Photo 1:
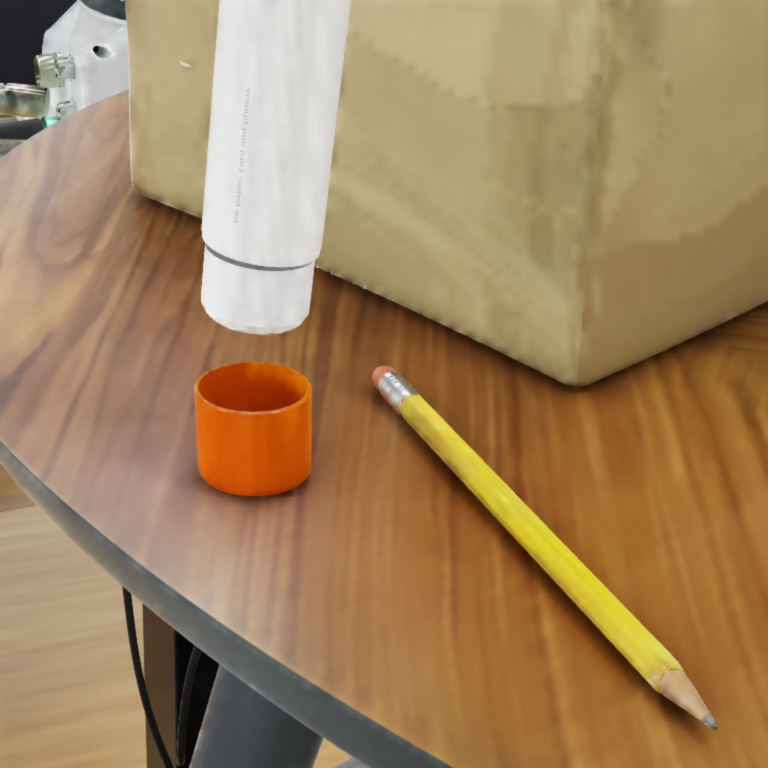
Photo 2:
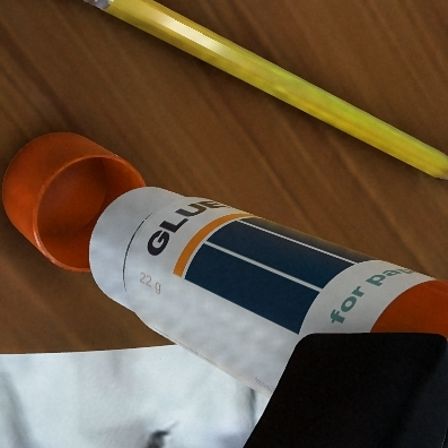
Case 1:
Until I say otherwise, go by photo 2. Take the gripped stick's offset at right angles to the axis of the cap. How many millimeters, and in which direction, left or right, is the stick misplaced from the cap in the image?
1.7 mm, right
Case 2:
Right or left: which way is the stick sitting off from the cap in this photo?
right
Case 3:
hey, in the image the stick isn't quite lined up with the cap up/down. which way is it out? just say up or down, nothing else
down
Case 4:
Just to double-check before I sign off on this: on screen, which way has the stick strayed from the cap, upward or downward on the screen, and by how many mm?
Downward, 1.1 mm
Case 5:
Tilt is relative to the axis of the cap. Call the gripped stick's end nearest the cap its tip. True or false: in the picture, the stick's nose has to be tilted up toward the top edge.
True
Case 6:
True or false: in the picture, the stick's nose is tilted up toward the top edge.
False
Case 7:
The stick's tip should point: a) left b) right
b
